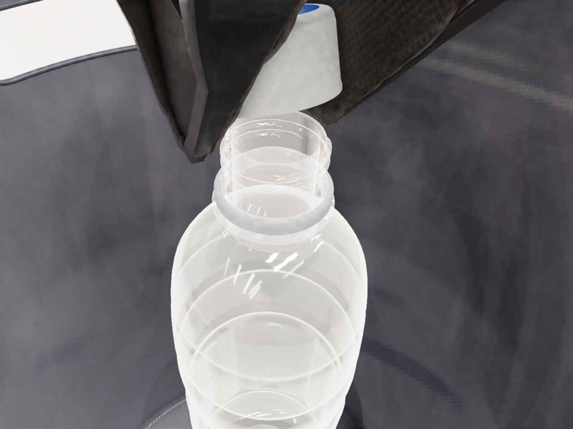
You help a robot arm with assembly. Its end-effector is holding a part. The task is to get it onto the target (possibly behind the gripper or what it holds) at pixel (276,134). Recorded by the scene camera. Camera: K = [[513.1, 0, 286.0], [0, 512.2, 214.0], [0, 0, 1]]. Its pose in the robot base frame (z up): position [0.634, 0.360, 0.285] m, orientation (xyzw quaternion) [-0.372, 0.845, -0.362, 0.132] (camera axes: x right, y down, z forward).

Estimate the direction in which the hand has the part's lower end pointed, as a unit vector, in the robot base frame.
[-0.33, 0.08, -0.94]
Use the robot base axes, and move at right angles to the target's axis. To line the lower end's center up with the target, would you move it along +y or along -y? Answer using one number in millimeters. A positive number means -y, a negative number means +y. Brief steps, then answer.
Move right ≈ 1.8 mm, along [-0.69, -0.72, 0.00]
Move farther from the camera ≈ 5.0 mm, along [0.72, -0.69, 0.00]
y: 1.8 × -0.72 + 5.0 × -0.69 = -4.7 mm
=> 4.7
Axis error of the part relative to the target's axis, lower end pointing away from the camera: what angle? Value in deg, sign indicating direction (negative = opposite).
-17
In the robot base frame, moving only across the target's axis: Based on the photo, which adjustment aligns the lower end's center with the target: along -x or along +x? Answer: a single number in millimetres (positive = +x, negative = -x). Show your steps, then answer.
Move right ≈ 1.8 mm, along [-0.69, -0.72, 0.00]
Move farther from the camera ≈ 5.0 mm, along [0.72, -0.69, 0.00]
x: 1.8 × -0.69 + 5.0 × 0.72 = 2.4 mm
=> 2.4
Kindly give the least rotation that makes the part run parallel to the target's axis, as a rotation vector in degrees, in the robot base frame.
[-5, -19, 0]
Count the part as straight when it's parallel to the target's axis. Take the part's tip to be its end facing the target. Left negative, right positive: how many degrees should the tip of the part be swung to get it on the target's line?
-9°
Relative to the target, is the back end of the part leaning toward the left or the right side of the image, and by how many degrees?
Toward the left side, 9 degrees
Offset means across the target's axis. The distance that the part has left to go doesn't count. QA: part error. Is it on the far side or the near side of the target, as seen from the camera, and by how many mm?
Near side, 5.0 mm
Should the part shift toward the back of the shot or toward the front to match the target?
Toward the back
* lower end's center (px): [269, 95]
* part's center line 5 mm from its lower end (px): [266, 72]
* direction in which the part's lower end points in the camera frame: [0.12, 0.88, 0.46]
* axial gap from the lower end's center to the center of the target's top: 13.8 mm
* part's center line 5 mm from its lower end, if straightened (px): [270, 74]
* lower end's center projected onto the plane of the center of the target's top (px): [268, 147]
